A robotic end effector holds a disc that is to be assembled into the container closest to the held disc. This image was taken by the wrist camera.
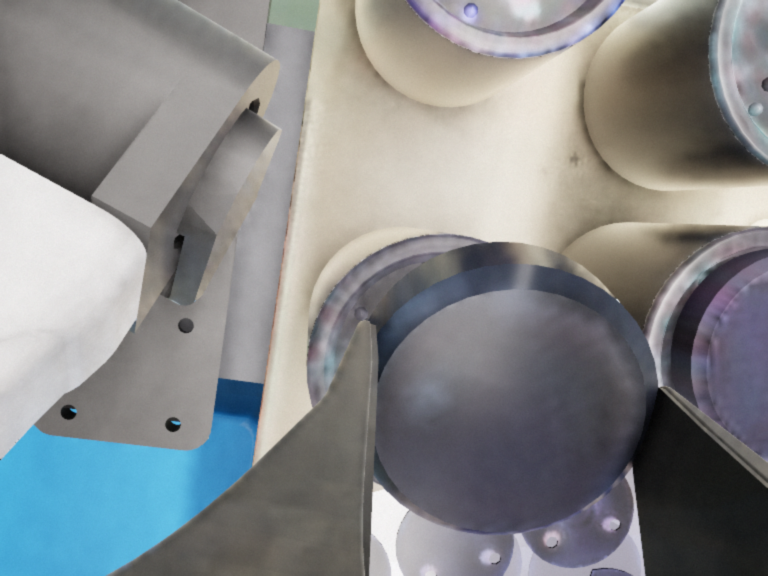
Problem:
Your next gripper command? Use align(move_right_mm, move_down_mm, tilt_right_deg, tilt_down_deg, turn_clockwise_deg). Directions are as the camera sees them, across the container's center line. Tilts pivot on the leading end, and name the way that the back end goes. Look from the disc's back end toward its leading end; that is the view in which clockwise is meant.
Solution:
align(-3.4, 7.8, 4, -14, 0)
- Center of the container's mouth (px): (442, 369)
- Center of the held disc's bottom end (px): (493, 375)
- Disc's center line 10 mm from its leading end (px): (501, 398)
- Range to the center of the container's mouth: 19.5 cm

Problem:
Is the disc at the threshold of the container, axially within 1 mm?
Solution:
No
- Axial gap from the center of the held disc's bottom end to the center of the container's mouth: 41.7 mm
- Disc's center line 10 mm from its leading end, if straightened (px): (506, 387)
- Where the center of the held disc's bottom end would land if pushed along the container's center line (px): (454, 340)
